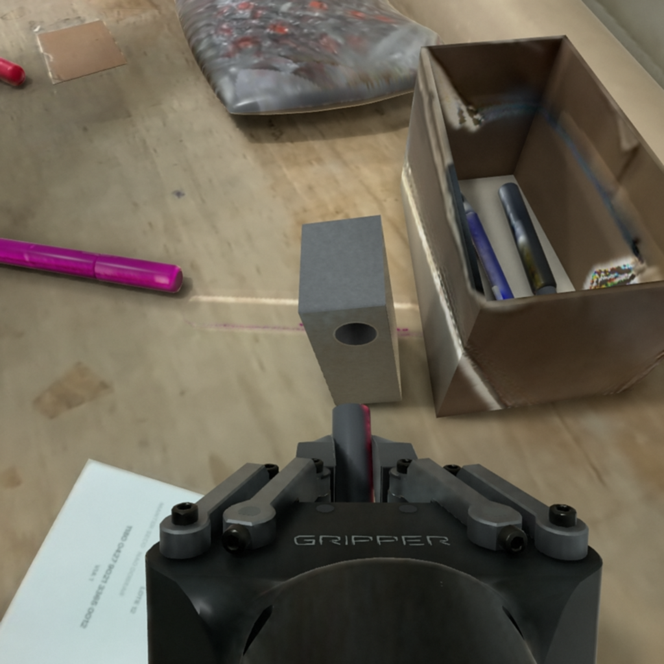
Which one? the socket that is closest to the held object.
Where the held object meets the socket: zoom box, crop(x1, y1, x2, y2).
crop(220, 250, 500, 530)
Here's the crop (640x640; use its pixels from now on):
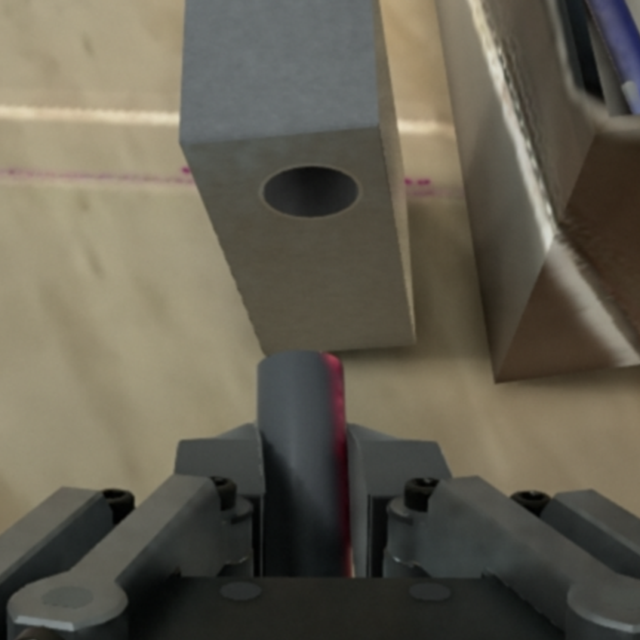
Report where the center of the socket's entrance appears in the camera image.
(310, 192)
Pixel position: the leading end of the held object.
(299, 369)
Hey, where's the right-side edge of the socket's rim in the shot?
(359, 191)
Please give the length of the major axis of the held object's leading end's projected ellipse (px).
88
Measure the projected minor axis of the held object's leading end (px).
38
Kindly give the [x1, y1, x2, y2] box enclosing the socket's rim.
[262, 166, 358, 217]
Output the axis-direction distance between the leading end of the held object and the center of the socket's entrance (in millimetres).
36.4
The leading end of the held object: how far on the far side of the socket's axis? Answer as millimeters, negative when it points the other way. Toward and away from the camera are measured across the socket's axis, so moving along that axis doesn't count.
0.0
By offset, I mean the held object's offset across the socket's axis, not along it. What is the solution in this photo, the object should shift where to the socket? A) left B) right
B
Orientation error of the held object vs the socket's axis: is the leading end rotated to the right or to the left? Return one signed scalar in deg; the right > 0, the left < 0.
0
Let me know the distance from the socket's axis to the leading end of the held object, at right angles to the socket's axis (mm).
2.5
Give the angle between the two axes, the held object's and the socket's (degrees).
1
